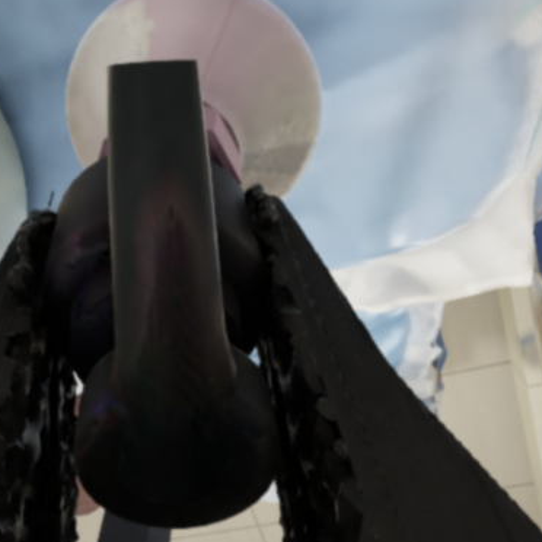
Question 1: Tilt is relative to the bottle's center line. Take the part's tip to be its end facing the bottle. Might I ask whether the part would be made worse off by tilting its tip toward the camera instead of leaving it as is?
Yes

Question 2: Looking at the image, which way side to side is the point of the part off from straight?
Left

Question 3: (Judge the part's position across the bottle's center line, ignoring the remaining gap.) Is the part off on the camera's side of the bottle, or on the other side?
the other side
